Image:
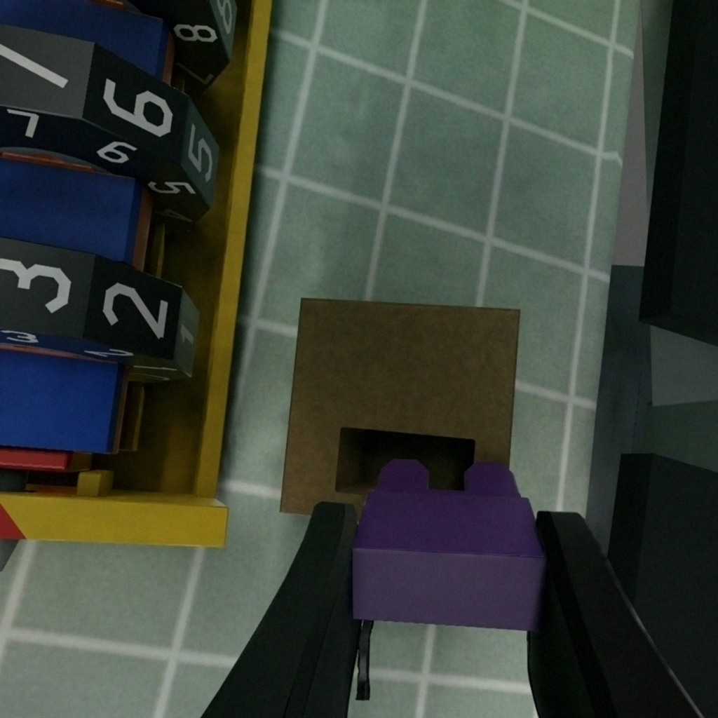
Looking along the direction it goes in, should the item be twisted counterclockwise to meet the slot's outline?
No.
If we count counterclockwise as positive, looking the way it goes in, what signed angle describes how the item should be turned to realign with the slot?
-3°
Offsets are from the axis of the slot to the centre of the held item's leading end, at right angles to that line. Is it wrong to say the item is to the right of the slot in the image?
No
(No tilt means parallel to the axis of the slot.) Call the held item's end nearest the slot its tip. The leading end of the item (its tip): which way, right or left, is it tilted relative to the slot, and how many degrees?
Left, 4°
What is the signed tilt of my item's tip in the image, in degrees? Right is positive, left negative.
-4°
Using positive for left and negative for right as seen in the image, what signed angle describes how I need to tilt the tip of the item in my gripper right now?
-4°
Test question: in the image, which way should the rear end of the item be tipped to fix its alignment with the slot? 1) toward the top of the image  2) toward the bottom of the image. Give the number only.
1
